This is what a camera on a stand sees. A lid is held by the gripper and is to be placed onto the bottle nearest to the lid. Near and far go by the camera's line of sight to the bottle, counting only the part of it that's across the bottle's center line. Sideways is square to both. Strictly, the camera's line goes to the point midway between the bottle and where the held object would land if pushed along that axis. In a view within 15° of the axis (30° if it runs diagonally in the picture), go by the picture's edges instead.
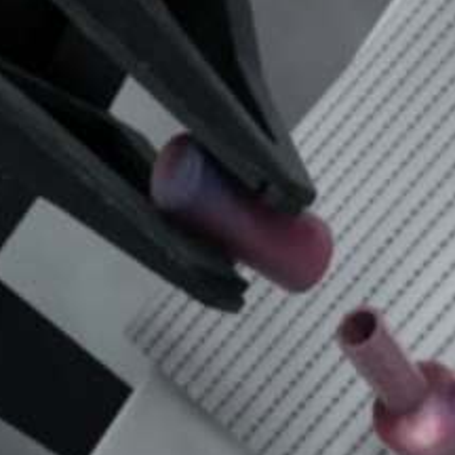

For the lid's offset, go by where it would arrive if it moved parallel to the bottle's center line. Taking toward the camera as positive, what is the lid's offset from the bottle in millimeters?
3 mm
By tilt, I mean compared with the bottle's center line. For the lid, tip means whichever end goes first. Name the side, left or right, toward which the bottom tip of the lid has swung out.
right
